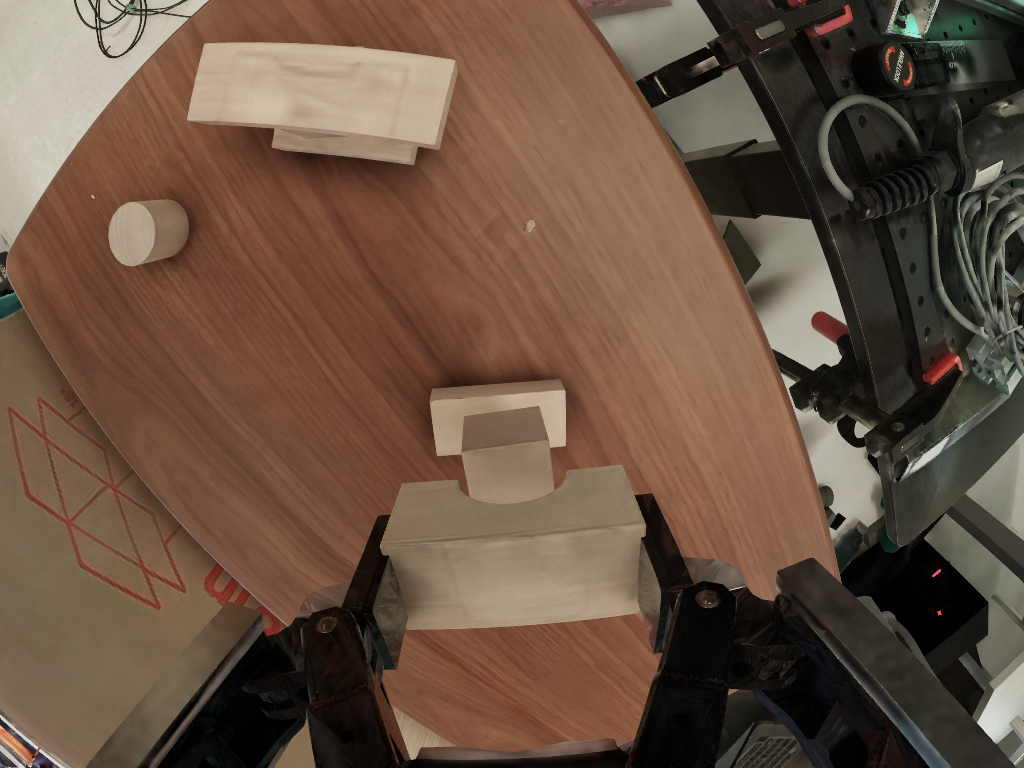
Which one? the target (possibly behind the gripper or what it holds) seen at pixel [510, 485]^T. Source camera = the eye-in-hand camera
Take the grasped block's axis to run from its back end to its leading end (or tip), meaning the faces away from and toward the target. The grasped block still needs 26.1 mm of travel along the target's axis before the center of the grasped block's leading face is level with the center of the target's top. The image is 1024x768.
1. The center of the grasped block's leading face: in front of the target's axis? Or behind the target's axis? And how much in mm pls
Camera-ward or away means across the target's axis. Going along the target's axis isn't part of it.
In front, 5 mm
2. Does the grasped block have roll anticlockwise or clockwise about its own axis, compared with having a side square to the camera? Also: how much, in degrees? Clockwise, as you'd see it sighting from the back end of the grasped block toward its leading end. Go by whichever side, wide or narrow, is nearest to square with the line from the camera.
Anticlockwise, 4 degrees
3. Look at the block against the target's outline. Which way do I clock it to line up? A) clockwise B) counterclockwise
B
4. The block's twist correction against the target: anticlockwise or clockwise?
The twist correction is anticlockwise.
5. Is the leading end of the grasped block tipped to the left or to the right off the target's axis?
Right
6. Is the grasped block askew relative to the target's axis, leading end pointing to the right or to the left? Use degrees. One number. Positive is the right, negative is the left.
3
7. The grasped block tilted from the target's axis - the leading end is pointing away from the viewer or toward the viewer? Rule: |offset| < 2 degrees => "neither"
neither
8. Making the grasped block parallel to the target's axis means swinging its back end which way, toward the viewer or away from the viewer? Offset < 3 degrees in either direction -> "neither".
neither
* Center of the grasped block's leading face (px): [515, 518]
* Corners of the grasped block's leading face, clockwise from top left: [401, 482], [622, 463], [621, 546], [421, 562]
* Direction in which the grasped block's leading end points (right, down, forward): [0.00, -0.33, 0.94]
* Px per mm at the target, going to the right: 3.0
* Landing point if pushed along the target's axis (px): [510, 472]
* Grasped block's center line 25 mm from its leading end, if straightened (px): [522, 576]
